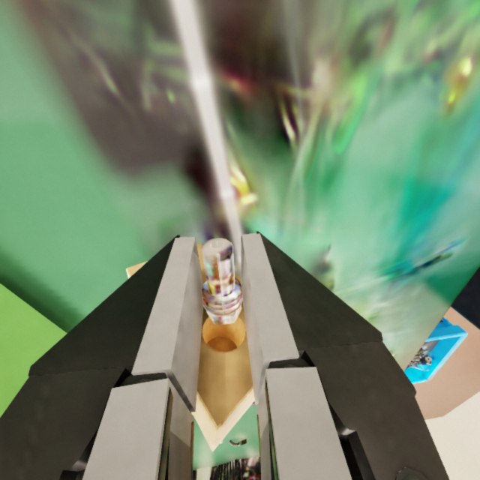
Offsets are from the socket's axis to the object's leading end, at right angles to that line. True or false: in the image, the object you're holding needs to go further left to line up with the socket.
False

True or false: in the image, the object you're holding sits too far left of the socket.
True

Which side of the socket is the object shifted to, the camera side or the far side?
The far side, 5.1 mm.

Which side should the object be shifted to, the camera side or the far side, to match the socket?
The camera side, 5.1 mm.

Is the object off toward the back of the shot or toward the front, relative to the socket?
Toward the back

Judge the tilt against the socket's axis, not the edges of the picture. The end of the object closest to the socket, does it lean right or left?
It leans right.

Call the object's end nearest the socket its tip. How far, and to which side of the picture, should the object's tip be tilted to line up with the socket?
9.2° to the left

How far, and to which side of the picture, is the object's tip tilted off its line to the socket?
9.2° to the right
